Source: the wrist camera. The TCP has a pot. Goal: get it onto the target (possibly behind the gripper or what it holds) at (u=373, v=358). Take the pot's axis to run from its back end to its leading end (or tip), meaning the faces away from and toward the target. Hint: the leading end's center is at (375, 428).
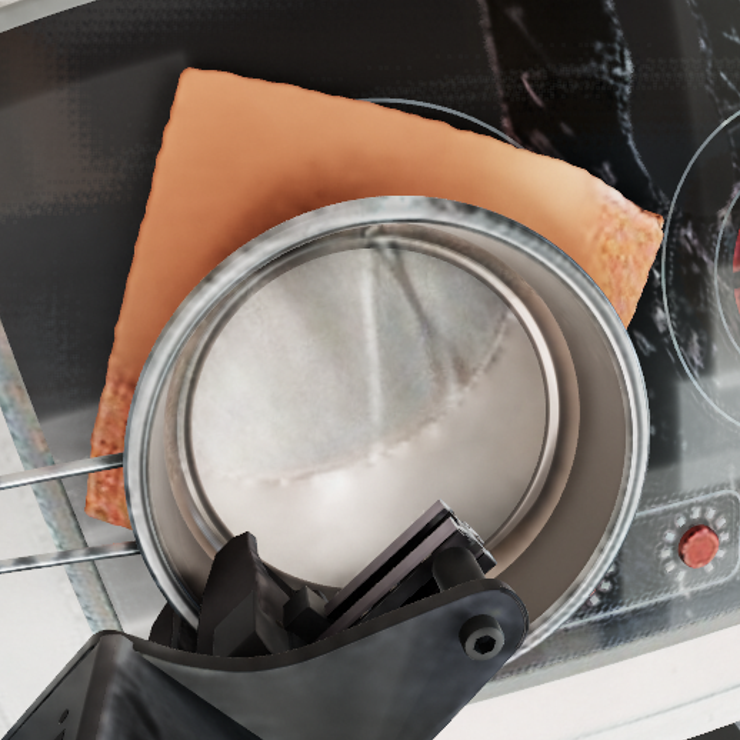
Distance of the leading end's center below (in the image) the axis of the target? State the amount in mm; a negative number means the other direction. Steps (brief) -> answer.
Leading end at (375, 428), target at (373, 358)
Gap along the axis ≈ 2.4 mm
Pushed straight on, it lands at (373, 425)
Its miss has a component of 66.6 px toward the bottom of the picture
Scale that way ≈ 4.5 px/mm
Offset = 66.6 / 4.5 = 14.8 mm
Answer: 14.8
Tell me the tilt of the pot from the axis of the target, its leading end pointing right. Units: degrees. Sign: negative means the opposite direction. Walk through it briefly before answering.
Leading end at (375, 428)
20 mm back along its center line: (393, 460)
If it were straight, that would be at (394, 462)
The difference has a component of 0.4 px left
At about 5.14 px/mm, that's 0.4 / 5.14 = 0.1 mm
Its back end leans asin(0.1 / 20) = 0° that way
Answer: 0
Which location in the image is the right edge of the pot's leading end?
(560, 427)
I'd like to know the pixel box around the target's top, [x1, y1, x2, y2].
[76, 44, 670, 616]
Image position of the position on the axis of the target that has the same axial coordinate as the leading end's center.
(375, 361)
